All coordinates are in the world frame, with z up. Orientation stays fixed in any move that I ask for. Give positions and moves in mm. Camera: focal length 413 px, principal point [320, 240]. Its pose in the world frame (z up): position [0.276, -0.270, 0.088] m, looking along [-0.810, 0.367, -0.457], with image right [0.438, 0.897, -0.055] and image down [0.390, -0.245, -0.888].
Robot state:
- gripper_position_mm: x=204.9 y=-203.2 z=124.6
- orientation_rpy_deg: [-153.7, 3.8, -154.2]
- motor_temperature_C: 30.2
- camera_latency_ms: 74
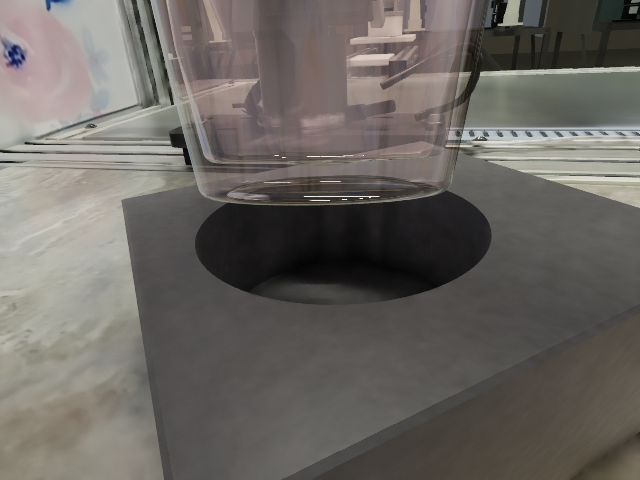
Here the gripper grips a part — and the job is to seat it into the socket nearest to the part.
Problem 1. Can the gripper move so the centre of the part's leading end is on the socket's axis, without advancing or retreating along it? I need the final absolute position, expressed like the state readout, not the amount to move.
x=207.6 y=-200.5 z=124.6
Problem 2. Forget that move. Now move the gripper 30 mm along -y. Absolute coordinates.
x=204.9 y=-233.2 z=124.6
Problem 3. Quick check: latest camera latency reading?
74 ms
